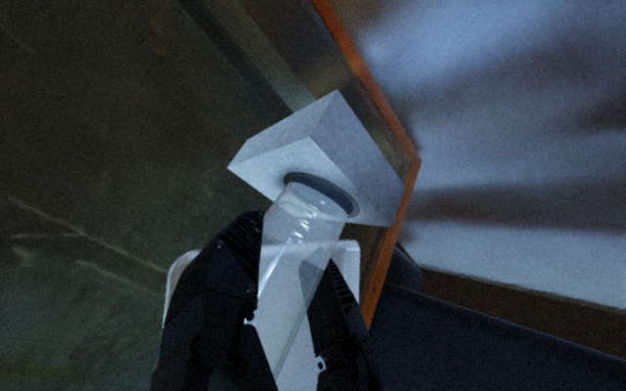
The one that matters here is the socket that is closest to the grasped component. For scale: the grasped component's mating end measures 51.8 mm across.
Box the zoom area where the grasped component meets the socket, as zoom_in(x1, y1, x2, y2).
zoom_in(140, 10, 490, 360)
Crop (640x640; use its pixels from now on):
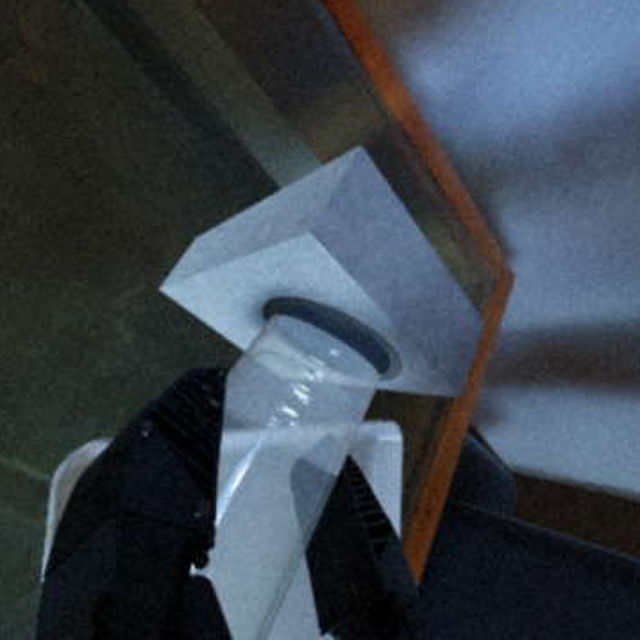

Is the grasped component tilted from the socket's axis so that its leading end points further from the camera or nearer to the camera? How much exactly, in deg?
9 deg nearer

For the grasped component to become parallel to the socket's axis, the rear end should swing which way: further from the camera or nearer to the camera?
Nearer

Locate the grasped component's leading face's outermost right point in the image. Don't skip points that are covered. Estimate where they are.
(379, 379)

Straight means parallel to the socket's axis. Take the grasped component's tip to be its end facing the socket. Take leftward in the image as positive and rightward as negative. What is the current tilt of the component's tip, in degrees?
-4°

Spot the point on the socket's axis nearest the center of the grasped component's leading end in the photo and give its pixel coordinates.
(323, 355)

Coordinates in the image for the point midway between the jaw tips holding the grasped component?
(259, 414)

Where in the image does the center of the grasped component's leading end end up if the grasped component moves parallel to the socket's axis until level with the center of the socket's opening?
(331, 334)

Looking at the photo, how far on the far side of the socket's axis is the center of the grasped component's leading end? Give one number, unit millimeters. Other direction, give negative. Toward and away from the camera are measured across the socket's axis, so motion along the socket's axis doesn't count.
-10

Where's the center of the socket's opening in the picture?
(329, 343)

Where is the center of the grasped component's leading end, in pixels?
(325, 347)

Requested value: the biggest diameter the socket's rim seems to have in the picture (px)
129

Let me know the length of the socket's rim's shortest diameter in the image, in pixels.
48

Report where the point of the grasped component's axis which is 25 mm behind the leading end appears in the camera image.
(293, 402)

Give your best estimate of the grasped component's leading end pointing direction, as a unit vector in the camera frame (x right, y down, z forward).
[0.50, -0.84, 0.22]

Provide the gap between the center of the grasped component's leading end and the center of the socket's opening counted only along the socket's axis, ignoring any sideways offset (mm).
6

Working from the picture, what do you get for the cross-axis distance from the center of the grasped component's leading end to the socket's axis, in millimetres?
10
